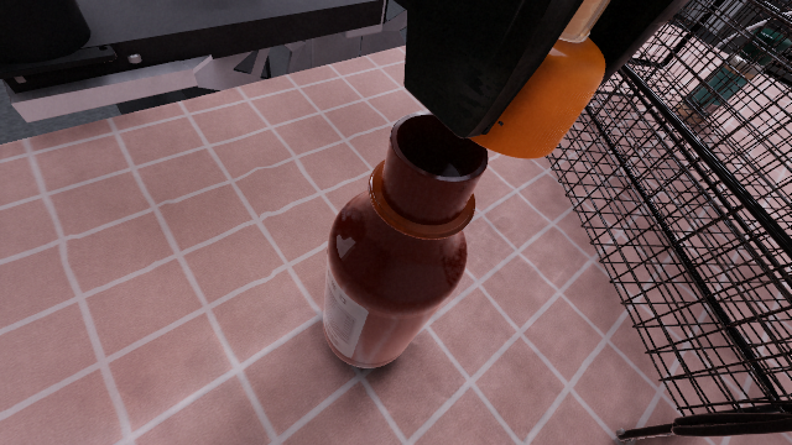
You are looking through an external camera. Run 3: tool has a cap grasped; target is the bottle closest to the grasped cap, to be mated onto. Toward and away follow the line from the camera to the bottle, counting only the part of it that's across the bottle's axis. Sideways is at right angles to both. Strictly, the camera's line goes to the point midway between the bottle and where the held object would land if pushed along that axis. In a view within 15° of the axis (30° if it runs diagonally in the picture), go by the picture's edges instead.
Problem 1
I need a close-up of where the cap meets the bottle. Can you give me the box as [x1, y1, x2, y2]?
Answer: [320, 50, 600, 330]
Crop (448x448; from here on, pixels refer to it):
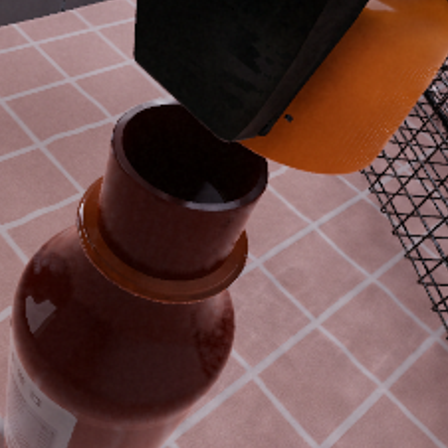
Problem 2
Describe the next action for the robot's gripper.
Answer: Swing the cap's upper end 3° left and 4° towards the camera, pivoting on its bottom. Move the cap 9.5 mm left and 12.0 mm towards the camera. Then guide it straight on.
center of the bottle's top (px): (192, 150)
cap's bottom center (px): (282, 105)
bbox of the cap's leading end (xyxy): [185, 46, 376, 177]
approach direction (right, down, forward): [-0.19, 0.57, 0.80]
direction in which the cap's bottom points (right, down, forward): [-0.27, 0.59, 0.76]
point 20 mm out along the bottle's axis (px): (242, 25)
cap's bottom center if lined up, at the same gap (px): (203, 122)
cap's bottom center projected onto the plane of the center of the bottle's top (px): (267, 132)
